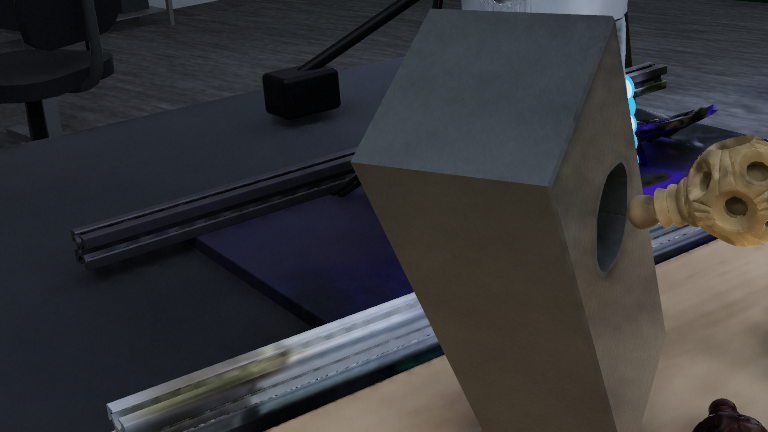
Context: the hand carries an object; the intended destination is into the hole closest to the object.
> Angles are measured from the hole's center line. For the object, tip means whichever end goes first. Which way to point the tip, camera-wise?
Toward the camera.
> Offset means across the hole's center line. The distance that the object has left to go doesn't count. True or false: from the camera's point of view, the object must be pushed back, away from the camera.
False
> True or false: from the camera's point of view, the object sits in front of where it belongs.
False
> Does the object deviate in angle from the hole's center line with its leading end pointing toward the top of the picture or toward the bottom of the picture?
Down
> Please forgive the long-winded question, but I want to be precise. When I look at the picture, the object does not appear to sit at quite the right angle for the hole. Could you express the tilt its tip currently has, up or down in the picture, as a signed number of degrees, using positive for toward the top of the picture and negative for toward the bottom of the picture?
-19°
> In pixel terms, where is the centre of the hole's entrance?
(612, 217)
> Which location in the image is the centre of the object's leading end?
(628, 215)
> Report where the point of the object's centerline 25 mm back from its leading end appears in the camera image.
(743, 190)
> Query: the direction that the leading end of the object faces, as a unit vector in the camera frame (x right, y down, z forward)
[-0.78, 0.20, 0.59]
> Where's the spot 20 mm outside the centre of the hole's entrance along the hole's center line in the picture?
(707, 229)
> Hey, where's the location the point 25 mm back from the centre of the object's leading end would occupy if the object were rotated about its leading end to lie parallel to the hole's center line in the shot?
(749, 231)
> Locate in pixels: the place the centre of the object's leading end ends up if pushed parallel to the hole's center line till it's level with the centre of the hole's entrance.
(616, 213)
